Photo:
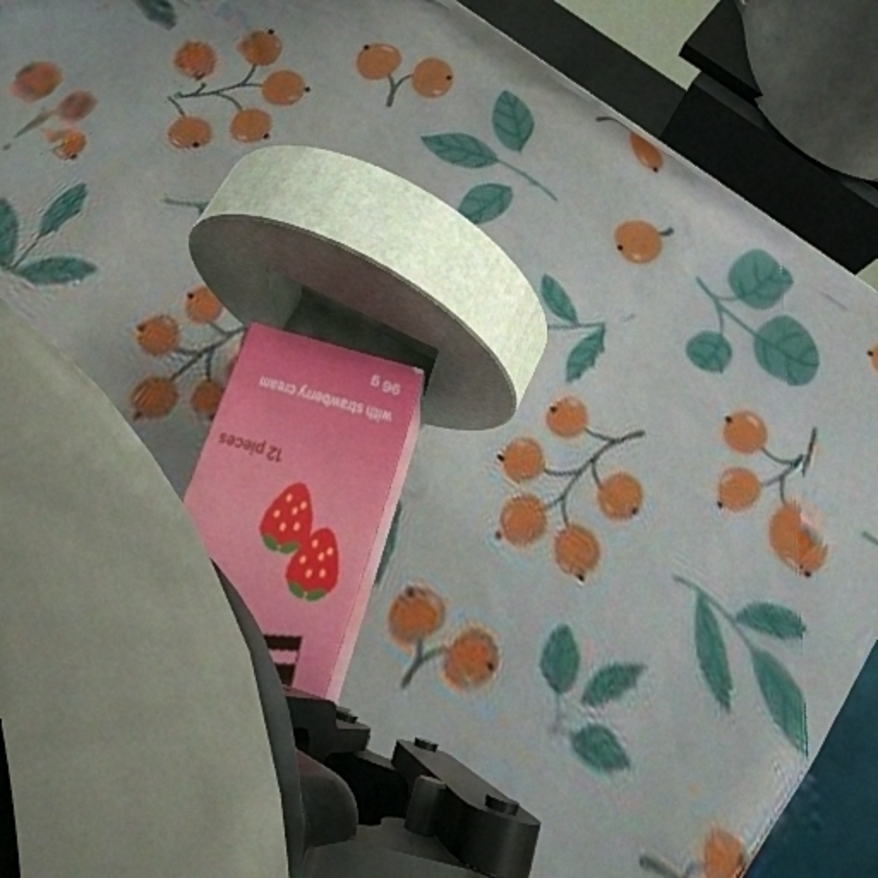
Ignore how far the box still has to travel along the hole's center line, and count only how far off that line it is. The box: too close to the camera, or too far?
Too far
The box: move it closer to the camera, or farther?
Closer
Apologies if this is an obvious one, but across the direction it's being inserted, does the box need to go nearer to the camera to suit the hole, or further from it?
nearer
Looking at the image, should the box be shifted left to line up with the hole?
Yes
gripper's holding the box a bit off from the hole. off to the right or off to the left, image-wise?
to the right
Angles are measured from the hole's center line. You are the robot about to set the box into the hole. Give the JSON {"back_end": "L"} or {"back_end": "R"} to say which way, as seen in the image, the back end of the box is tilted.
{"back_end": "R"}
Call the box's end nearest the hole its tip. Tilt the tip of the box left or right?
Right
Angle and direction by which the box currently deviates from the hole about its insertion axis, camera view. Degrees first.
5° counterclockwise
